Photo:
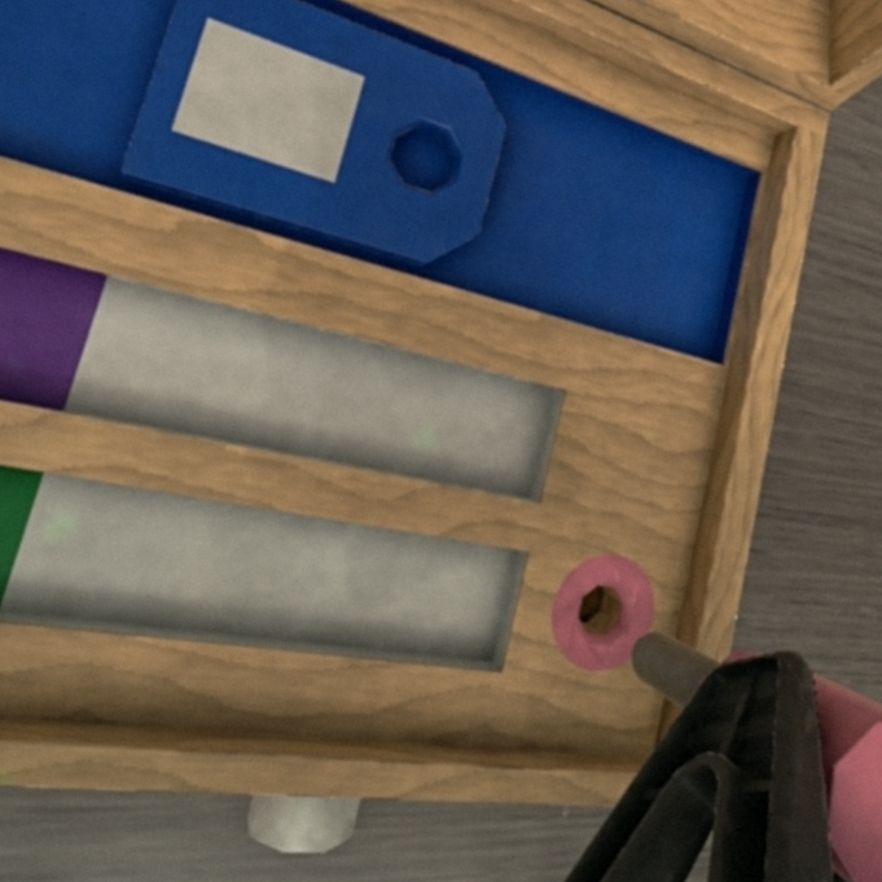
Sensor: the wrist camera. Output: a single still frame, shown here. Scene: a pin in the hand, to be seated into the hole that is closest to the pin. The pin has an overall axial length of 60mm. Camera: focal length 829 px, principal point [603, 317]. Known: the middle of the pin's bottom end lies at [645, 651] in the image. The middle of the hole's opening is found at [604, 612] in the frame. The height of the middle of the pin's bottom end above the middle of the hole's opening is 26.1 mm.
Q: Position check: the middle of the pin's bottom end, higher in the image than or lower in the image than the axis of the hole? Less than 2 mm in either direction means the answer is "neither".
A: neither

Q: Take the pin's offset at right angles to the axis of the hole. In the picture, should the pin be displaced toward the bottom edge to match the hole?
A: Yes

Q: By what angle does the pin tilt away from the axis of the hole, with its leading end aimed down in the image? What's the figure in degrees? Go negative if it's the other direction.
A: 4

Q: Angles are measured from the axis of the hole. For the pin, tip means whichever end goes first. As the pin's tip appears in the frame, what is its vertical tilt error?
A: Tip tilted down

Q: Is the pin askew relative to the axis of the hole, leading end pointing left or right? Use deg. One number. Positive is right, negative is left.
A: 4

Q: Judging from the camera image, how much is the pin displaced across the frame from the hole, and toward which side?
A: 4.8 mm toward the left

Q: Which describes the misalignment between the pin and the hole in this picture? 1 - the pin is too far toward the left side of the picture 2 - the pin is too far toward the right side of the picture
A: 1
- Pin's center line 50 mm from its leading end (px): [831, 766]
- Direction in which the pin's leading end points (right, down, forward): [-0.35, 0.13, 0.93]
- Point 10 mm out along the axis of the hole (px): [627, 626]
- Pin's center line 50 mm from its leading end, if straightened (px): [859, 794]
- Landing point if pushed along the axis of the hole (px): [581, 609]
